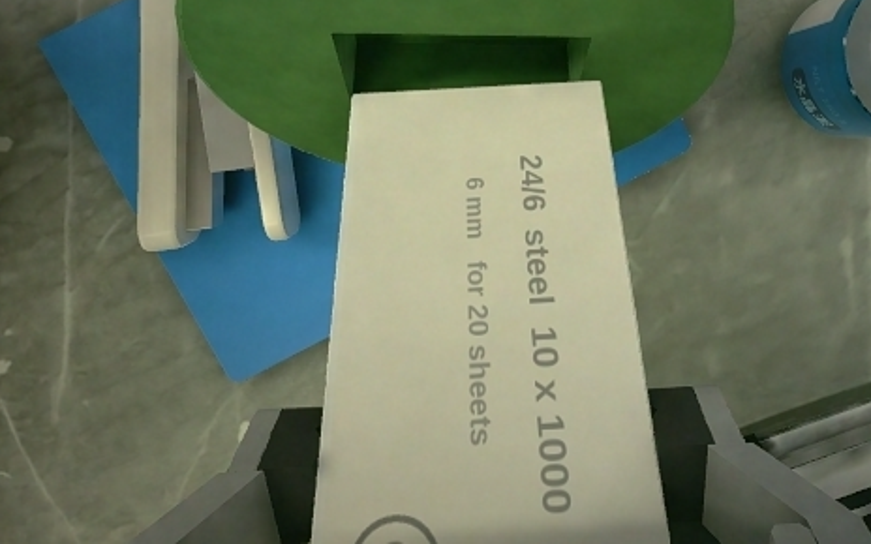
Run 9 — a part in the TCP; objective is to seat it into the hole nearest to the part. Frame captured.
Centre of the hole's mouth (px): [463, 73]
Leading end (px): [480, 123]
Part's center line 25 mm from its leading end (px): [483, 210]
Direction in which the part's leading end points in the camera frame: [-0.05, -0.85, 0.52]
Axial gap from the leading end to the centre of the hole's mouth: 10.6 mm
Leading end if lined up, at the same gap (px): [462, 109]
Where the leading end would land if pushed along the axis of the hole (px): [480, 87]
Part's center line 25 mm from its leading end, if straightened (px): [481, 215]

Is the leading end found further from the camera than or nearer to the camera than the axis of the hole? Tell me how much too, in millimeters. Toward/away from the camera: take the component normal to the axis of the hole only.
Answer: 6.7 mm further

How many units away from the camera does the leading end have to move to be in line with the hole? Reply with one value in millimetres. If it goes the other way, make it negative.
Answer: -6.7

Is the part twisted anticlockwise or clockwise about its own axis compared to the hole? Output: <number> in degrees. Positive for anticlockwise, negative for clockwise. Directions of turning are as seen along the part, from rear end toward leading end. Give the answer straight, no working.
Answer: 5

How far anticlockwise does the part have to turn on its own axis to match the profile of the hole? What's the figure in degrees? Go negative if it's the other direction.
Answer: -5

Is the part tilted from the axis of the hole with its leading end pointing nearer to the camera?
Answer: No

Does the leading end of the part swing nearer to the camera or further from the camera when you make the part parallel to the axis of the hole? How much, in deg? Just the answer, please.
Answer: 6° nearer

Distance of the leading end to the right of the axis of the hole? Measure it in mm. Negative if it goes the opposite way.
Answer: 4.4

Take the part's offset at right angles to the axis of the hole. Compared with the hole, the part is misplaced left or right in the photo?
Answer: Right
